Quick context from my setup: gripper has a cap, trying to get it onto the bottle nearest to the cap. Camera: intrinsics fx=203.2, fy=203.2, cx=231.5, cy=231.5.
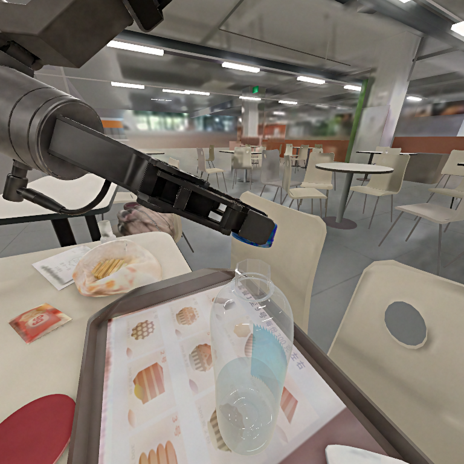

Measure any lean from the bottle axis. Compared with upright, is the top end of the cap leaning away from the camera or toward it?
away

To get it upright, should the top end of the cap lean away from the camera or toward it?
toward

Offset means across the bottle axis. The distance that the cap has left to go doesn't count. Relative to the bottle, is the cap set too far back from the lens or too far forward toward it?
Too far back from the lens, 16.7 mm.

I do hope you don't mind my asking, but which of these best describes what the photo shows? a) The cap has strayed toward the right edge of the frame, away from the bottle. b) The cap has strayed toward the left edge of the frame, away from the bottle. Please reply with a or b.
b

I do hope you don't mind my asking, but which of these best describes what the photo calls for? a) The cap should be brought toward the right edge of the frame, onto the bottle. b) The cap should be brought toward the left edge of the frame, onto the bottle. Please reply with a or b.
a

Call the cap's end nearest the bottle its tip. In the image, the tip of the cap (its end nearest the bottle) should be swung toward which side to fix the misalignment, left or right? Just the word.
right

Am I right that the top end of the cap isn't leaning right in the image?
No

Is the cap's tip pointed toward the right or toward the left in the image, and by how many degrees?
Toward the left, 14°
